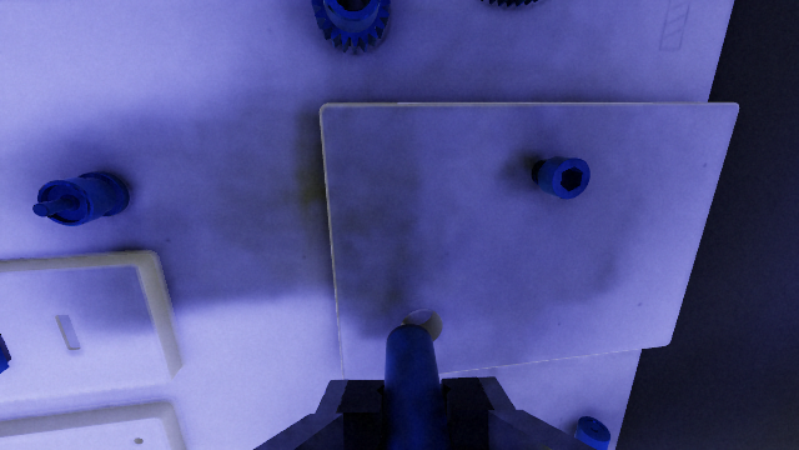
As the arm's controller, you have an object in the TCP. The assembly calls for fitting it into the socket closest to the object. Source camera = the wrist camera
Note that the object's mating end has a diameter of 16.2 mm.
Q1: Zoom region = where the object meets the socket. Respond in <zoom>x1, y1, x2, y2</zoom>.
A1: <zoom>280, 220, 510, 450</zoom>
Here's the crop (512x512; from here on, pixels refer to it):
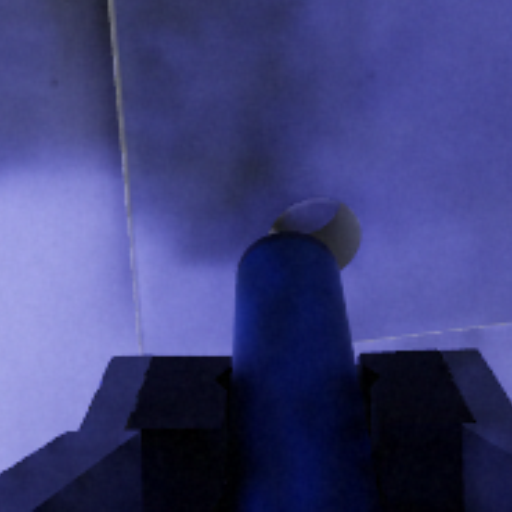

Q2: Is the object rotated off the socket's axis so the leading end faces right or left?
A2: right

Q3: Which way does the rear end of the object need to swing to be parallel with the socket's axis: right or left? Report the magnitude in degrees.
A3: right, 8 degrees

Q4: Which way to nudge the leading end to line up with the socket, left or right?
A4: right

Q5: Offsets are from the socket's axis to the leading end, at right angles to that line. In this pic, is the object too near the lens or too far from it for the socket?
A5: Too near

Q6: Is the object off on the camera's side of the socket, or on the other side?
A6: the camera's side

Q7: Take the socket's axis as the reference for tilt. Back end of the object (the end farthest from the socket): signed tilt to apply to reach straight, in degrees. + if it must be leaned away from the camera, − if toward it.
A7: 3°

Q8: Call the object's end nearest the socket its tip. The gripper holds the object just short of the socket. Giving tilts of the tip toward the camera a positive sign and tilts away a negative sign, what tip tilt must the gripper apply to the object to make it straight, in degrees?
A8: +3°

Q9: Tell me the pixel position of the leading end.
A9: [287, 274]

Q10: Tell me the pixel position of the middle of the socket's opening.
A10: [315, 240]

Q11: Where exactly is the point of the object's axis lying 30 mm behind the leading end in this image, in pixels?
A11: [297, 449]

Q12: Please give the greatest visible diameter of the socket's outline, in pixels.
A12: 95 px

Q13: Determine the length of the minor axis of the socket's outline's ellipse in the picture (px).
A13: 79 px

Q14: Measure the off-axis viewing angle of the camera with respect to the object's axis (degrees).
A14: 38 degrees

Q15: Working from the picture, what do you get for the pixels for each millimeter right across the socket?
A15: 5.7

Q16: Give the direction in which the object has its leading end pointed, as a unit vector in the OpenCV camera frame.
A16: [0.00, -0.29, 0.96]

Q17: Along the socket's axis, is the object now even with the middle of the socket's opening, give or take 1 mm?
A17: no

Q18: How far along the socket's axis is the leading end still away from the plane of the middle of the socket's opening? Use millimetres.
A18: 12.2 mm

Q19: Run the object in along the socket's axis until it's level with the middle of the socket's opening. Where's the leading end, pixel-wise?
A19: [275, 227]
